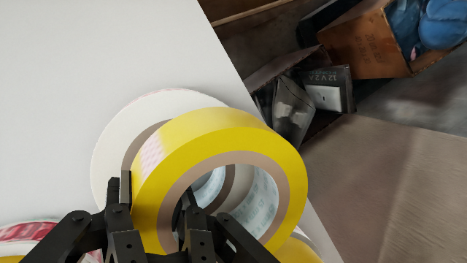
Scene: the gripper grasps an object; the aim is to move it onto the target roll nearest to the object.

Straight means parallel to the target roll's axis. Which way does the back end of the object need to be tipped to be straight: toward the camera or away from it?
The back end needs to be tipped toward the camera.
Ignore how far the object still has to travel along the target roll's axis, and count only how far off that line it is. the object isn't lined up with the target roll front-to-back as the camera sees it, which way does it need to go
forward, toward the camera
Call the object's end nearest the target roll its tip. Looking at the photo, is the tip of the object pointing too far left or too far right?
It's pointing too far left.
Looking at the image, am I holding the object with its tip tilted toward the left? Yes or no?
Yes
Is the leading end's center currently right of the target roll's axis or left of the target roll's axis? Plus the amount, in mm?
Right, 20 mm
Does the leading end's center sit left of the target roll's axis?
No
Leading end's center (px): [211, 181]
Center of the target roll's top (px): [181, 173]
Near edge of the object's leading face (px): [185, 112]
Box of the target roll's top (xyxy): [90, 90, 258, 249]
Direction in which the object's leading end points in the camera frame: [-0.36, -0.37, 0.85]
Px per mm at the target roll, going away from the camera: 1.1
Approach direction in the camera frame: [-0.27, -0.19, 0.94]
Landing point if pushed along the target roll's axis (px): [207, 175]
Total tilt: 13°
